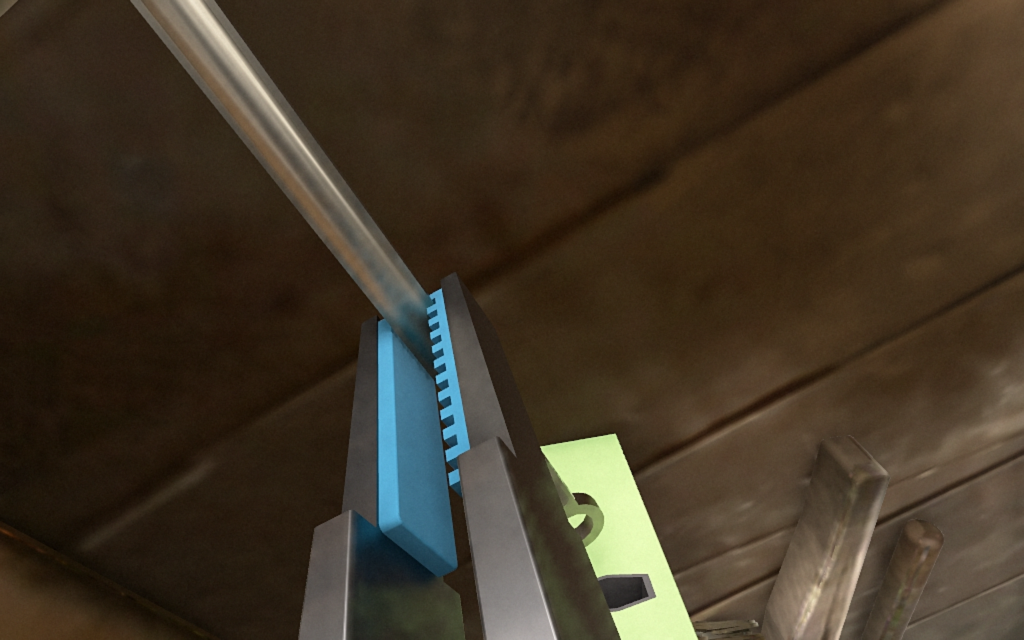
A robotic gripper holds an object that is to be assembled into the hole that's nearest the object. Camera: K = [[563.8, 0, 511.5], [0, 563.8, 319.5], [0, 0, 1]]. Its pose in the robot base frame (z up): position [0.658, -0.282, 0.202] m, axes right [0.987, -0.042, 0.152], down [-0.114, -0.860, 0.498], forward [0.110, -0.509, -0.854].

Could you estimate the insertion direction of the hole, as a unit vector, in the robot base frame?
[0.08, -1.00, 0.00]

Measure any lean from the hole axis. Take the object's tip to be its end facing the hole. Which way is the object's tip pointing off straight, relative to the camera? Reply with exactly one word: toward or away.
away

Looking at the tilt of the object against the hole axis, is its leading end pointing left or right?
right

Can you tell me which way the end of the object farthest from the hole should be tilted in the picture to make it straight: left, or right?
Right

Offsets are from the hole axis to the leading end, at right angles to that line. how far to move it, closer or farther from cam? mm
closer, 4.6 mm

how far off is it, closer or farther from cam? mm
farther, 4.6 mm

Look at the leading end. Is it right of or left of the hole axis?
left

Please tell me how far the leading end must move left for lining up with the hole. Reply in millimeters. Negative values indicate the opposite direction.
-6.5

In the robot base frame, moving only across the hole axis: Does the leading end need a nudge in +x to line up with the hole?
yes

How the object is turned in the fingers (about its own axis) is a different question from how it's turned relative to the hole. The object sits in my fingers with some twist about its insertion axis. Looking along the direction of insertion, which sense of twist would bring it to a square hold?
Clockwise

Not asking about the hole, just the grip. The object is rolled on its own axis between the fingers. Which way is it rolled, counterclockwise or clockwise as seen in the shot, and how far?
Counterclockwise, 10°

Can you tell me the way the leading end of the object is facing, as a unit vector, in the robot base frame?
[0.43, -0.90, -0.02]

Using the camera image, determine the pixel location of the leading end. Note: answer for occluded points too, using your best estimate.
[584, 539]

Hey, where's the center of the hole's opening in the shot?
[611, 592]

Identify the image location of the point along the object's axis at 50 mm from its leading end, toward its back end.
[497, 425]

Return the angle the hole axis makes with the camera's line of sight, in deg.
33 degrees

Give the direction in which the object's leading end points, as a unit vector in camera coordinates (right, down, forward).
[0.46, 0.72, 0.53]

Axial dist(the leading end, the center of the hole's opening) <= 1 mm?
no

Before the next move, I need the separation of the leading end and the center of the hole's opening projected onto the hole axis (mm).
17.0 mm

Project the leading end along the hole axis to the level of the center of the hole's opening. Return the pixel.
[587, 578]
